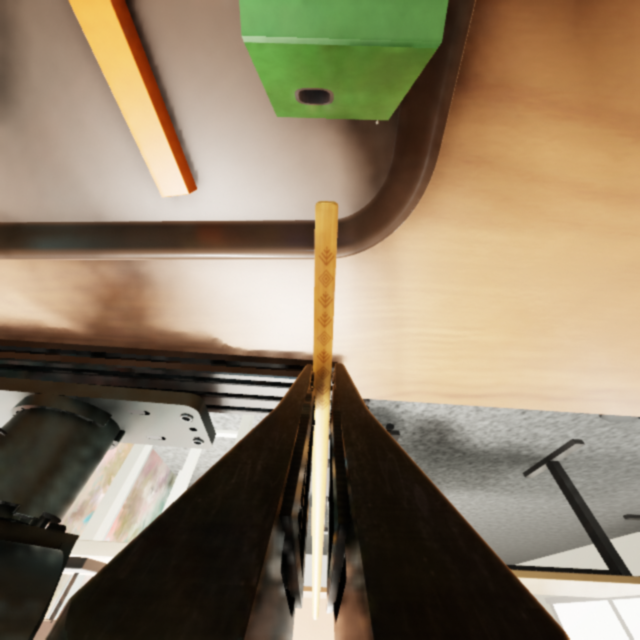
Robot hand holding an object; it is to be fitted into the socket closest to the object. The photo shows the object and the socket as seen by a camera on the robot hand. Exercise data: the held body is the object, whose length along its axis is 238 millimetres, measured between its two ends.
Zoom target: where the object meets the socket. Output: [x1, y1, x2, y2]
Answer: [240, 50, 520, 330]
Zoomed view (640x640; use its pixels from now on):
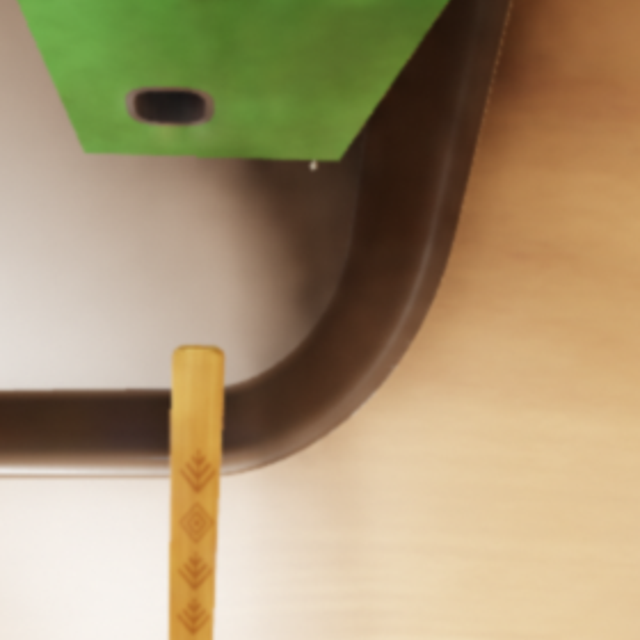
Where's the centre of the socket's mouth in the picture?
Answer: (170, 107)
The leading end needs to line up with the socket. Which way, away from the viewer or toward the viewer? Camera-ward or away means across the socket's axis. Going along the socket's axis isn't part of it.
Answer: Toward
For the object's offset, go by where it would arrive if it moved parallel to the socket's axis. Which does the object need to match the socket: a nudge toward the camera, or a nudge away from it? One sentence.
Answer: It needs a nudge toward the camera.
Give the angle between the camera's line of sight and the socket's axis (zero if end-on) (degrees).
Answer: 71 deg
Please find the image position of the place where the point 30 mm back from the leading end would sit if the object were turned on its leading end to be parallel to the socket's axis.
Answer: (191, 568)
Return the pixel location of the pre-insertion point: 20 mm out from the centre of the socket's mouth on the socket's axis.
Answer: (167, 315)
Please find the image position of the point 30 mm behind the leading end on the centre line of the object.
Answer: (192, 569)
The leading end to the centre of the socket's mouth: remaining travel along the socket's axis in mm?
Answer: 23.1 mm
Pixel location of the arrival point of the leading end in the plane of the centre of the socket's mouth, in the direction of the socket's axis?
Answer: (206, 124)
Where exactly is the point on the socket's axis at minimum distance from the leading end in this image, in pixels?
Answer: (166, 344)
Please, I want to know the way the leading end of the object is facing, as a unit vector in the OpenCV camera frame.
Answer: [0.02, -0.93, -0.36]
